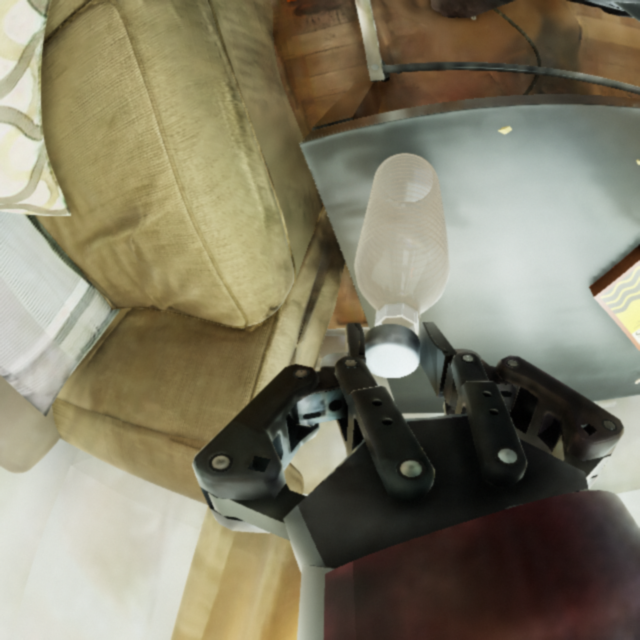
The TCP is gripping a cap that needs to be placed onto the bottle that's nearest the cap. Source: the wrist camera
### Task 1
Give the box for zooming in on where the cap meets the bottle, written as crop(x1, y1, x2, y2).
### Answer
crop(350, 290, 450, 390)
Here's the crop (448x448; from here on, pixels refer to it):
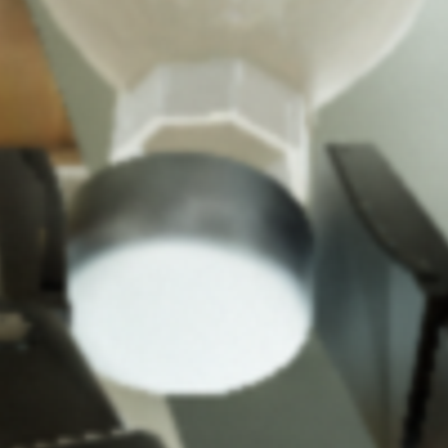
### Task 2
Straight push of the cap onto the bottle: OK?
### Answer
Not yet. Swing the cap's tail end 3° away from the camera, pivoting on its leading end. Move the cap 0.21 cm right. Then guide it straight on.
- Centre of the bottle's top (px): (209, 180)
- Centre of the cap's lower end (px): (186, 237)
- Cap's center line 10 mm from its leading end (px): (179, 303)
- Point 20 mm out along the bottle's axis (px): (196, 314)
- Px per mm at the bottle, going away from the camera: 5.4
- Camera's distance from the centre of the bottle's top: 18.1 cm
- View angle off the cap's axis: 49°
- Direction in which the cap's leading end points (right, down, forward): [0.21, -0.71, 0.68]
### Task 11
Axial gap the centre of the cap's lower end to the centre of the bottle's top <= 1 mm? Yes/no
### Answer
No
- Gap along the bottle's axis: 0.90 cm
